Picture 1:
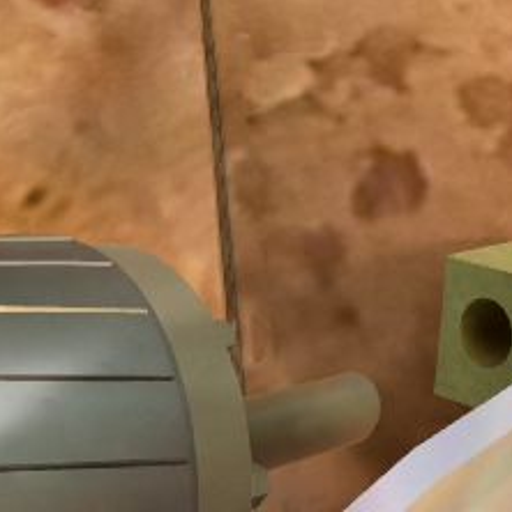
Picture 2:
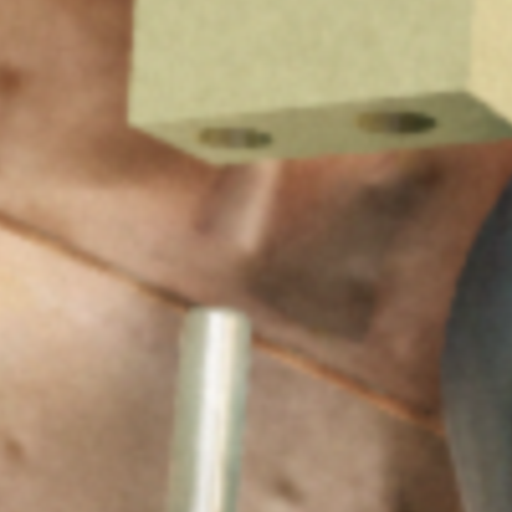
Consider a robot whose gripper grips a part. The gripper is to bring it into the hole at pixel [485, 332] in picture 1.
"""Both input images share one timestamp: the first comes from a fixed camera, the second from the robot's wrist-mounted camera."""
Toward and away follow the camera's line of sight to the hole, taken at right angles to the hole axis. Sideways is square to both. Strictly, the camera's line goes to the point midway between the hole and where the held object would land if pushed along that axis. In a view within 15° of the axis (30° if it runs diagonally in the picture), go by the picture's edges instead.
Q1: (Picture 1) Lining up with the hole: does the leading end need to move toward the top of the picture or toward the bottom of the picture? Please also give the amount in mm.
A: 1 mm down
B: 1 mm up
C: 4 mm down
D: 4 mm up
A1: D
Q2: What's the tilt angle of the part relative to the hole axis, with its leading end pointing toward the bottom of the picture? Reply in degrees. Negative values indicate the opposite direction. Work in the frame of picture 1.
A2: 3
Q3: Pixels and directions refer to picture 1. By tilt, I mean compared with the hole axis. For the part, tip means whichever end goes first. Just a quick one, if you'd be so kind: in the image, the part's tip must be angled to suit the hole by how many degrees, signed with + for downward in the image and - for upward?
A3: -3°
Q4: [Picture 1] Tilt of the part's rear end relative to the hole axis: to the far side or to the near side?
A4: near side
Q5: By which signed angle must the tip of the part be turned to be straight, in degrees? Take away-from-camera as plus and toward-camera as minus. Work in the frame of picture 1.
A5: -3°
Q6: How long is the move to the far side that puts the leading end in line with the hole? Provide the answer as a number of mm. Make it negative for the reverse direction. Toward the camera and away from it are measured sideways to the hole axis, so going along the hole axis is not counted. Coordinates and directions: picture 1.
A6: -6
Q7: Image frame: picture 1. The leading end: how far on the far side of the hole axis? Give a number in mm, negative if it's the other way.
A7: 6
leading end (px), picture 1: [359, 405]
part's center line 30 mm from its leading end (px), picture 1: [134, 467]
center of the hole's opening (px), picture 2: [232, 138]
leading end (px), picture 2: [217, 314]
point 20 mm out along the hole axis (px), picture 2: [219, 320]
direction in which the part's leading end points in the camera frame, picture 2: [0.08, -1.00, 0.01]
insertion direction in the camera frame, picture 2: [0.07, -1.00, -0.06]
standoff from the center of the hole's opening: 18 mm
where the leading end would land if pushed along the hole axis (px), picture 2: [228, 153]
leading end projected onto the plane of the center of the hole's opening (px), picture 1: [460, 370]
